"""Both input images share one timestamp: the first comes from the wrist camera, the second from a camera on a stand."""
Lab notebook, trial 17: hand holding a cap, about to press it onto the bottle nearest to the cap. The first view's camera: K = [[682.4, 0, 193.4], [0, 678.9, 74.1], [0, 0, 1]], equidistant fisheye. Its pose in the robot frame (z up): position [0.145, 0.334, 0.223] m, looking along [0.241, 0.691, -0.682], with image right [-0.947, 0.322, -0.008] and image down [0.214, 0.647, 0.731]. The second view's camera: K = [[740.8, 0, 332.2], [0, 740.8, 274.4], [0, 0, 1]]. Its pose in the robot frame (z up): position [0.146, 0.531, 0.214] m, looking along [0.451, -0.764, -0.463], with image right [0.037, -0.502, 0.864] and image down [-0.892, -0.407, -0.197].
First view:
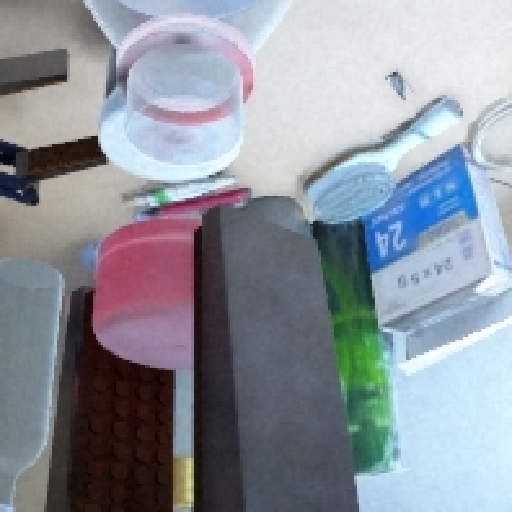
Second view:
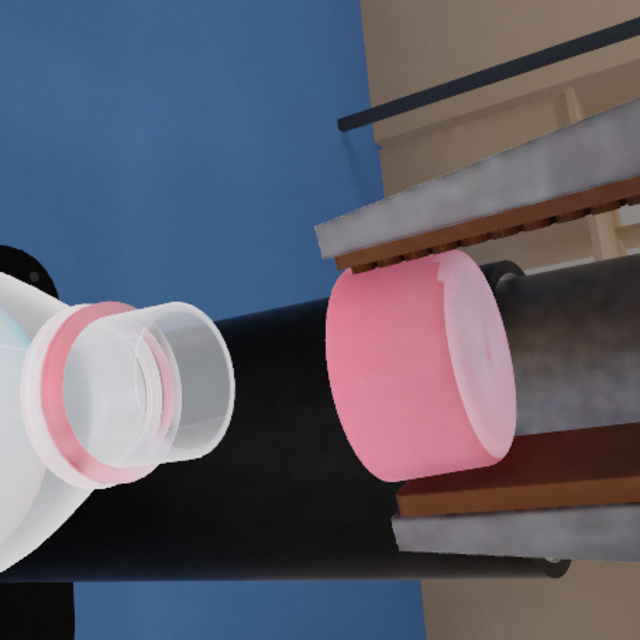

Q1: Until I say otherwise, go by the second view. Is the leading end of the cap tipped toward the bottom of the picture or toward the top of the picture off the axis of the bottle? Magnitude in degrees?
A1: Down, 1.5 degrees
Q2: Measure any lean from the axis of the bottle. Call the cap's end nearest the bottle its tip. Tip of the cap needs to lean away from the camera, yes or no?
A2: Yes
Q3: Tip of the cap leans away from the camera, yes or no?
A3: No
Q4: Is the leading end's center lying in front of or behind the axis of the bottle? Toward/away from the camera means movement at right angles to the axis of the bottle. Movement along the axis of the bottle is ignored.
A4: Behind
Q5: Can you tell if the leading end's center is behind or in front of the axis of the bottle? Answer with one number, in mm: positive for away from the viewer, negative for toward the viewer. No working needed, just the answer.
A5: 2.7
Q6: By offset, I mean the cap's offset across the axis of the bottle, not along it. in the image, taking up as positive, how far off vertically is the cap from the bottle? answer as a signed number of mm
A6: -3.5 mm
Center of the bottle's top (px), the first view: (183, 133)
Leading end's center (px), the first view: (185, 260)
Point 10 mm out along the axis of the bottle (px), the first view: (183, 171)
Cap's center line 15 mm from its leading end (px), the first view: (180, 336)
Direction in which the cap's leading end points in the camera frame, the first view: [0.05, -0.72, 0.69]
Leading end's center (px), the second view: (375, 371)
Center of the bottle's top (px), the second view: (186, 379)
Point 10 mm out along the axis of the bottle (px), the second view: (235, 370)
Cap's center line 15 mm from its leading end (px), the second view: (473, 353)
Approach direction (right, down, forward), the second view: [-0.86, 0.20, 0.46]
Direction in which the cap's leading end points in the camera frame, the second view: [-0.88, 0.22, 0.42]
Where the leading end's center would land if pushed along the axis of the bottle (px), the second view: (200, 398)
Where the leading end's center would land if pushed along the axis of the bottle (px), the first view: (187, 120)
